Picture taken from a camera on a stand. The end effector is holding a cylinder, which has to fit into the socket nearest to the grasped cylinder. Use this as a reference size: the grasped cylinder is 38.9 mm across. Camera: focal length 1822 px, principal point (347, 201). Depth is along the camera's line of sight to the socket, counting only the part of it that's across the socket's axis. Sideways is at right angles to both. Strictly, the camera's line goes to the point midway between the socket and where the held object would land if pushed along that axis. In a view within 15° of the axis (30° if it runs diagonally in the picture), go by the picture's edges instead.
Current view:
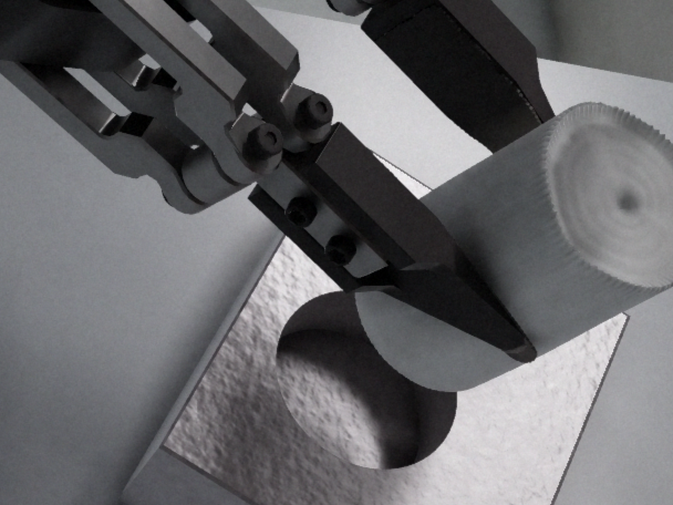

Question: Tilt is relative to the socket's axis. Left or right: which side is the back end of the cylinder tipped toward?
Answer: Right
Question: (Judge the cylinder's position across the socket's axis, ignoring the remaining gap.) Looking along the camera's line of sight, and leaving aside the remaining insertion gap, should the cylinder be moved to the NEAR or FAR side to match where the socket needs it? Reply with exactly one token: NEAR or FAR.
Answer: NEAR
